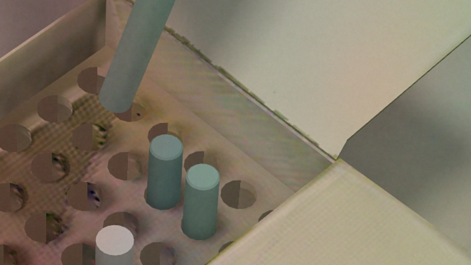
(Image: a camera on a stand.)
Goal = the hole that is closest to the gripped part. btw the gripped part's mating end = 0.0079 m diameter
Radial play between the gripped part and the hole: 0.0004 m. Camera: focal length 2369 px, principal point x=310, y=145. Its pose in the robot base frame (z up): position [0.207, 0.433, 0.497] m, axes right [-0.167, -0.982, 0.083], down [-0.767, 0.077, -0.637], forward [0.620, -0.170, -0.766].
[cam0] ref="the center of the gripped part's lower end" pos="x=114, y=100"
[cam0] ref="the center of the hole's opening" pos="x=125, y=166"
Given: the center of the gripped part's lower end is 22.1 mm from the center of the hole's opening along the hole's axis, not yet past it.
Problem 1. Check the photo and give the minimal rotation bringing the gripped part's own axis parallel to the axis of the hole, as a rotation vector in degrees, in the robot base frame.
[-13, 3, 0]
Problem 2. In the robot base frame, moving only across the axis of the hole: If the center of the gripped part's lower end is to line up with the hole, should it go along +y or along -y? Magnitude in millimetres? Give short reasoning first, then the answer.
Move right ≈ 3.2 mm, along [-0.14, -0.99, 0.00]
Move to the far side ≈ -1.6 mm, along [0.99, -0.14, 0.00]
y: 3.2 × -0.99 + -1.6 × -0.14 = -2.9 mm
=> 2.9 mm -y
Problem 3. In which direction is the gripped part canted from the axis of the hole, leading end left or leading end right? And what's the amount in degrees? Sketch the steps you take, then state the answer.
Leading end at x=114, y=100
30 mm back along its center line: x=147, y=19
If it were straight, that would be at x=117, y=13
The difference has a component of 30.5 px right
At about 4.47 px/mm, that's 30.5 / 4.47 = 6.8 mm
Its back end leans asin(6.8 / 30) = 13° that way, so its leading end points left
=> 13° left
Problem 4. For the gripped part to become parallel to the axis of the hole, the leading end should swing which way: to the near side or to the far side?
Near side
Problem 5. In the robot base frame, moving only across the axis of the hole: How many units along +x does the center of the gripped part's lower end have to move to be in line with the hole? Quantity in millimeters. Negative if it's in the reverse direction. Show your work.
Move right ≈ 3.2 mm, along [-0.14, -0.99, 0.00]
Move to the far side ≈ -1.6 mm, along [0.99, -0.14, 0.00]
x: 3.2 × -0.14 + -1.6 × 0.99 = -2.0 mm
=> -2.0
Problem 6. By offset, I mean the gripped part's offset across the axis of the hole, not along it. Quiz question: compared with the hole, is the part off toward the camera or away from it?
Away from it
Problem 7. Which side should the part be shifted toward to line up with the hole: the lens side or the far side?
the lens side
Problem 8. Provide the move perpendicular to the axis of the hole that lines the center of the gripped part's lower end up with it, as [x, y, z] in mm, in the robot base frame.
[-2.0, -3.0, 0.0]
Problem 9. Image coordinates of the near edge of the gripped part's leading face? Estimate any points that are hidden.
x=113, y=114
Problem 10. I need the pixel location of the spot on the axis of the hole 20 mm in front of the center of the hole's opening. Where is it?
x=127, y=112
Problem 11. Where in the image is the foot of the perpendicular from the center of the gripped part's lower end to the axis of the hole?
x=128, y=106
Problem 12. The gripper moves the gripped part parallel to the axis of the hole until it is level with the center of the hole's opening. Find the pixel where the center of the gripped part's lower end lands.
x=112, y=160
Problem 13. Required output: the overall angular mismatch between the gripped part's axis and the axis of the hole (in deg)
13
